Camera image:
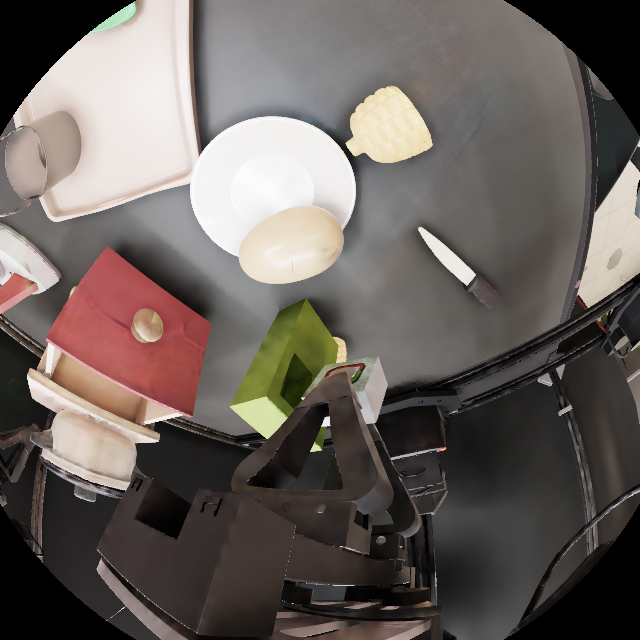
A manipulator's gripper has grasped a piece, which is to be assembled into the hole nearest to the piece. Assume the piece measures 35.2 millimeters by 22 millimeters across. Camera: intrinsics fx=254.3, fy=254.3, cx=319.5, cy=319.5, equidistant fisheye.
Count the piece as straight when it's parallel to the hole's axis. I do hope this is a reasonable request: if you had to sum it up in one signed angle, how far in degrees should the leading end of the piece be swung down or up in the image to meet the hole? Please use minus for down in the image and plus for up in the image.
-9°
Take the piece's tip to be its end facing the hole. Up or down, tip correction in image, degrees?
Down 9°
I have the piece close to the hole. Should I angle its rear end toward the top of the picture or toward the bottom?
Top
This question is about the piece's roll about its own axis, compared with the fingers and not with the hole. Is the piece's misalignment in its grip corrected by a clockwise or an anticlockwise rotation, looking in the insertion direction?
Anticlockwise
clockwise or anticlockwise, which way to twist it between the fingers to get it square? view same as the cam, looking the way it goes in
anticlockwise
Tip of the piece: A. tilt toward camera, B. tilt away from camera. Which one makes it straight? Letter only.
A
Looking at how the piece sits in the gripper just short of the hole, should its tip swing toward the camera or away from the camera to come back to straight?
Its tip should swing 3° toward the camera.
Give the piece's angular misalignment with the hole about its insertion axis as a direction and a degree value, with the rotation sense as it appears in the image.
clockwise 15 deg
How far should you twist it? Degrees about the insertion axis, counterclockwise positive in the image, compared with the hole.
+15
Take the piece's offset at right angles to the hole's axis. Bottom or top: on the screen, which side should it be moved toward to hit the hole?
top
